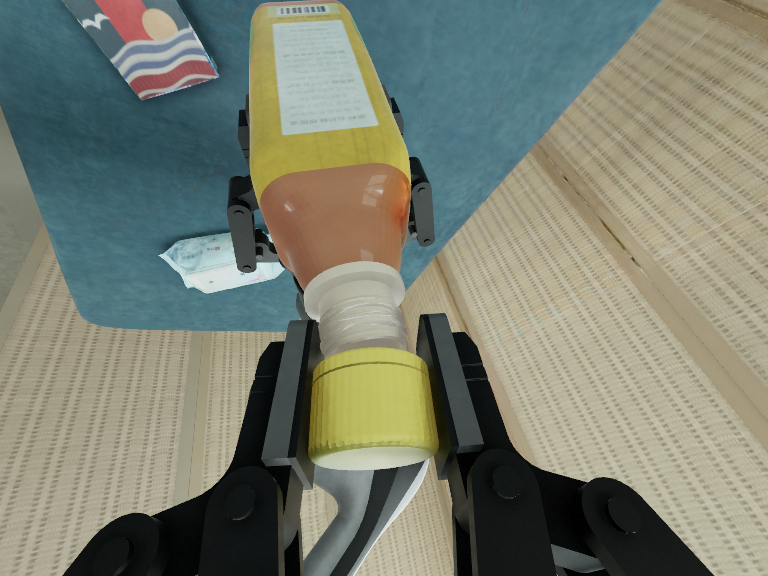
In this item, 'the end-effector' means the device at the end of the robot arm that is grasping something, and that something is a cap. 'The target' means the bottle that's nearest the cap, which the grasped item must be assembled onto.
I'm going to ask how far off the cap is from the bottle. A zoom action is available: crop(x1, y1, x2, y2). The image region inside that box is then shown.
crop(230, 250, 450, 470)
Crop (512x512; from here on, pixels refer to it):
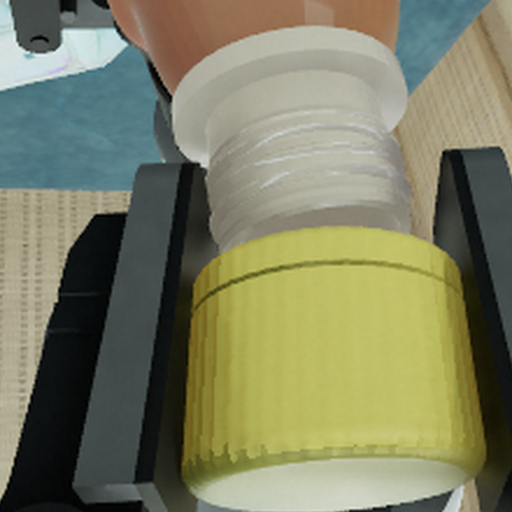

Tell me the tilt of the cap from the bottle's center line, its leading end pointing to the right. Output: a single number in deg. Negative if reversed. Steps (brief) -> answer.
Leading end at (327, 285)
20 mm back along its center line: (336, 472)
If it were straight, that would be at (365, 470)
The difference has a component of 28.9 px to the left
At about 9.86 px/mm, that's 28.9 / 9.86 = 2.9 mm
Its back end leans asin(2.9 / 20) = 8° that way, so its leading end points to the right
Answer: +8

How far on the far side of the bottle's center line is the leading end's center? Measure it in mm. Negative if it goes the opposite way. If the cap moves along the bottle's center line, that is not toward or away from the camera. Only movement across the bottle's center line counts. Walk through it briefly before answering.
Leading end at (327, 285), bottle at (318, 243)
Gap along the axis ≈ 7.5 mm
Pushed straight on, it lands at (316, 226)
Its miss has a component of 17.7 px nearer to the camera
Scale that way ≈ 3.03 px/mm
Offset = 17.7 / 3.03 = 5.8 mm
Answer: -5.8

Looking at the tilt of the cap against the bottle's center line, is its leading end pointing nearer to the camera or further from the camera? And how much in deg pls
Further, 5°
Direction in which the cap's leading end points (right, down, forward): [-0.07, -0.79, 0.61]
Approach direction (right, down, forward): [-0.22, -0.82, 0.53]
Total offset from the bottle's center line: 5.8 mm
